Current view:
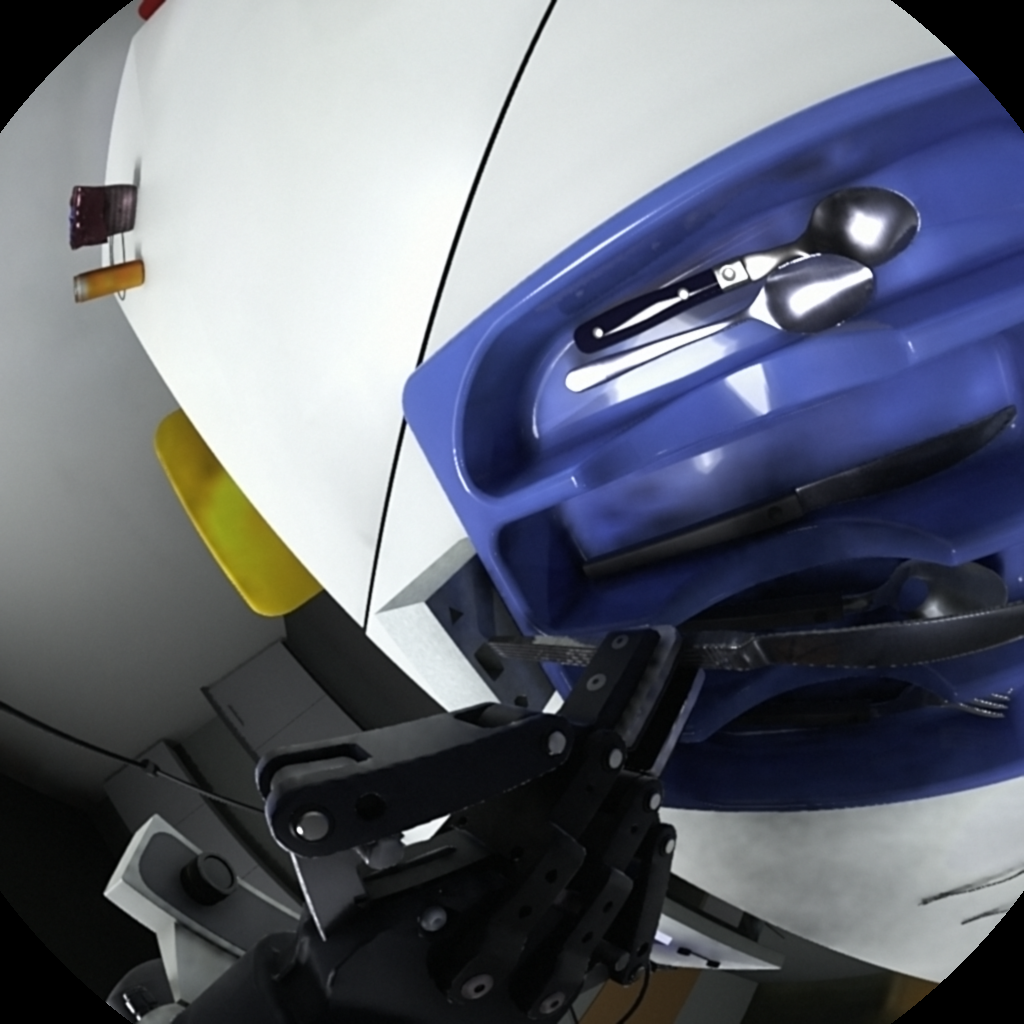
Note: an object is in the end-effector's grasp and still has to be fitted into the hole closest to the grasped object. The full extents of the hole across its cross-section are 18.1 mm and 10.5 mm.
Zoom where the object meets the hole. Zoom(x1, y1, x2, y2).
zoom(430, 580, 560, 710)
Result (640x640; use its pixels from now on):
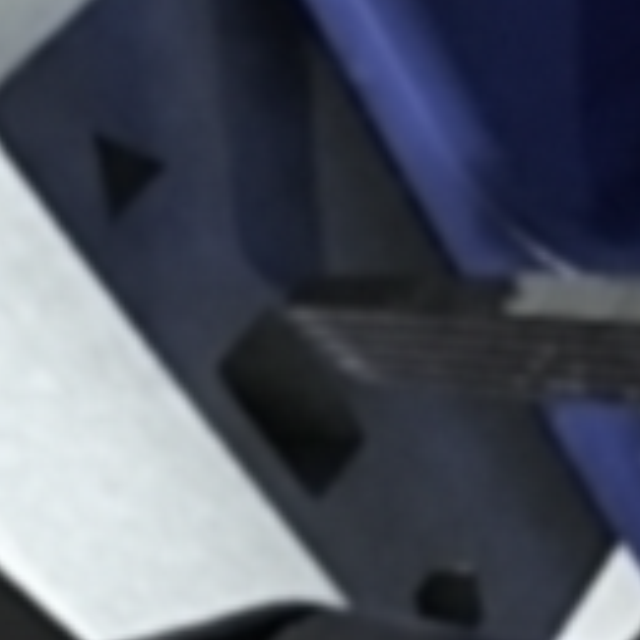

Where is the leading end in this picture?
(327, 327)

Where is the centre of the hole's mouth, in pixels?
(293, 403)

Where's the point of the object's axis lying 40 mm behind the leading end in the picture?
(603, 346)

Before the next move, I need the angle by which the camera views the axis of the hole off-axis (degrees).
40.0°

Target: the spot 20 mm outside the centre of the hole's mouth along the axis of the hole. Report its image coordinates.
(437, 392)

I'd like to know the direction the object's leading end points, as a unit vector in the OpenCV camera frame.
[-0.57, 0.21, 0.79]

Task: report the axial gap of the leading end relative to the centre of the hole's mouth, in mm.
6.9 mm

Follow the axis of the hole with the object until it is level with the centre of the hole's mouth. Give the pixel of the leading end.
(280, 332)

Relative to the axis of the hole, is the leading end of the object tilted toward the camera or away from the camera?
Away

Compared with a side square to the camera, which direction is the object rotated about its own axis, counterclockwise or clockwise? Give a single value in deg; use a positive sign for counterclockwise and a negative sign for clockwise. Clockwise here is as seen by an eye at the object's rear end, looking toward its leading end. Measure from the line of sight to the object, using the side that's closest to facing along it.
-34.1

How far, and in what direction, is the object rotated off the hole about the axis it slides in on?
10.4 degrees counterclockwise

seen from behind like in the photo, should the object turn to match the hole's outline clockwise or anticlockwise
clockwise

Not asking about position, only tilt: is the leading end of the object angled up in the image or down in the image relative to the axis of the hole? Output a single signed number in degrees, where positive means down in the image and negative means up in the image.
-6.1

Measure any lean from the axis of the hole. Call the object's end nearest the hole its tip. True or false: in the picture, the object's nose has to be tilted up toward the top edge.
False

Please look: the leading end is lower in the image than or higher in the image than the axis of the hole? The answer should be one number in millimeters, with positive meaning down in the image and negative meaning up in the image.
-7.0

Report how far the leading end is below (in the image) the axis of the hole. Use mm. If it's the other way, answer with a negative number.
-7.0
